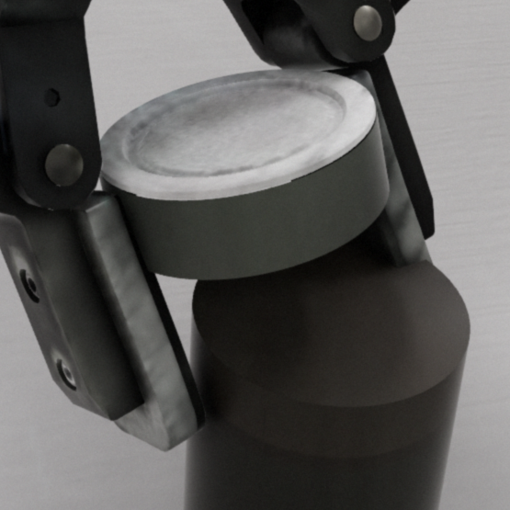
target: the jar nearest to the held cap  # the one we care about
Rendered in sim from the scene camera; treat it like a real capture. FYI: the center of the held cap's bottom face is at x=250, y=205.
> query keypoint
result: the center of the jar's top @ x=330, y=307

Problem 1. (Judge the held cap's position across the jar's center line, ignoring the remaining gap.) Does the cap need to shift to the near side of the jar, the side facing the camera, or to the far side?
near

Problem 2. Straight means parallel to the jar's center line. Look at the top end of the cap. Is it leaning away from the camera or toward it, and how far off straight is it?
Away from the camera, 6 degrees

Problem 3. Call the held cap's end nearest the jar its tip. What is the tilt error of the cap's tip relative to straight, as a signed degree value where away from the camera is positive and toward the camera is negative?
-6°

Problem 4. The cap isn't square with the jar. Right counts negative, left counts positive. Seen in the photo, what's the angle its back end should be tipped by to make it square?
-14°

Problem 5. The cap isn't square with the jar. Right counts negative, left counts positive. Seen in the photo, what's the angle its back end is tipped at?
14°

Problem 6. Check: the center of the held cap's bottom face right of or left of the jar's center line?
Left

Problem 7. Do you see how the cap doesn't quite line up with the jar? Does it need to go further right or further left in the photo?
It needs to go further right.
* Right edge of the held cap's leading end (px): x=389, y=187
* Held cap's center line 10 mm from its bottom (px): x=237, y=143
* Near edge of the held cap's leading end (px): x=234, y=278
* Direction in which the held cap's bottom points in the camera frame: [0.19, 0.92, 0.34]
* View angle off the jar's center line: 51°
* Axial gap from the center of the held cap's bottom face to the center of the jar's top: 12.6 mm
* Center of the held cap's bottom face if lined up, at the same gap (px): x=337, y=236
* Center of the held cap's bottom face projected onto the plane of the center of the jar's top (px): x=245, y=274
